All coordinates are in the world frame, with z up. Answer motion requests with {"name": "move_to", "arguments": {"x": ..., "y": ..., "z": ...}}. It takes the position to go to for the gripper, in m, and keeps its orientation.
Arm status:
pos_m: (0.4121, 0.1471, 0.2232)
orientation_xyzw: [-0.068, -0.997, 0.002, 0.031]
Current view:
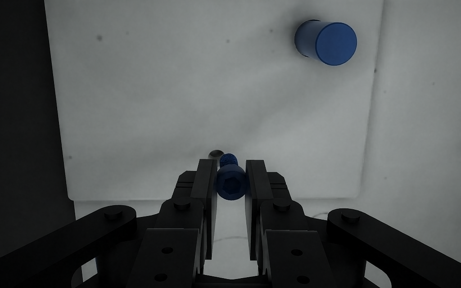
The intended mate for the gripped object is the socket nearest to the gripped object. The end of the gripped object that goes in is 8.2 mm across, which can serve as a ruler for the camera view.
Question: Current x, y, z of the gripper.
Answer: (0.4121, 0.1471, 0.2232)
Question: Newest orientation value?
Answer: [-0.068, -0.997, 0.002, 0.031]
